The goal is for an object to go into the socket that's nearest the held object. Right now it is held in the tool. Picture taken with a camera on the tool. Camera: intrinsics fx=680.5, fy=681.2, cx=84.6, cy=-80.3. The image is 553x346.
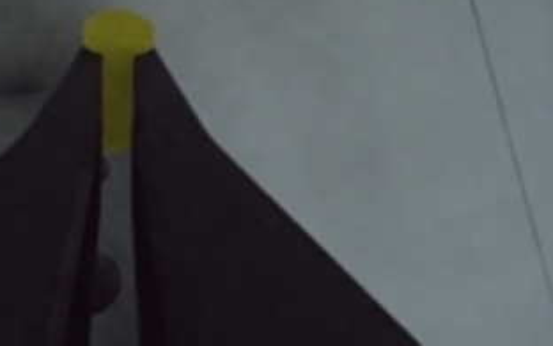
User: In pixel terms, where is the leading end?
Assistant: [111, 146]
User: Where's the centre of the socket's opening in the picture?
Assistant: [83, 281]
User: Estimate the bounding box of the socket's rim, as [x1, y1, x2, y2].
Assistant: [44, 249, 122, 316]
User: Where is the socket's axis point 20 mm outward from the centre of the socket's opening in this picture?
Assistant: [74, 196]
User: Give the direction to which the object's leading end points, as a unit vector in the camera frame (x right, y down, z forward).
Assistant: [-0.04, 0.92, 0.39]
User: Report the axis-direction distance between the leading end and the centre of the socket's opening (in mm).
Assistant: 29.2
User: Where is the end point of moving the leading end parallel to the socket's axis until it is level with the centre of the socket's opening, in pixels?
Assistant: [121, 272]
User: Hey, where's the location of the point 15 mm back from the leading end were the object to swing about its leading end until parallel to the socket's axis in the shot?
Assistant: [105, 72]
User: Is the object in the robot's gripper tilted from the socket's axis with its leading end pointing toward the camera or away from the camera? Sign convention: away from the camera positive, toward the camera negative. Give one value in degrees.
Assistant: +3
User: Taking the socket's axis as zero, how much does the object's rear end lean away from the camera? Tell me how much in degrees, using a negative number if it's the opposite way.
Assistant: -3
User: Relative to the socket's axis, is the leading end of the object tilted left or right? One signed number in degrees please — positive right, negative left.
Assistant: -6
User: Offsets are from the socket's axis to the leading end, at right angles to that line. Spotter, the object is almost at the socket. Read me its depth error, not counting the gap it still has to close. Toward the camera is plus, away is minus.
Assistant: -1.0 mm
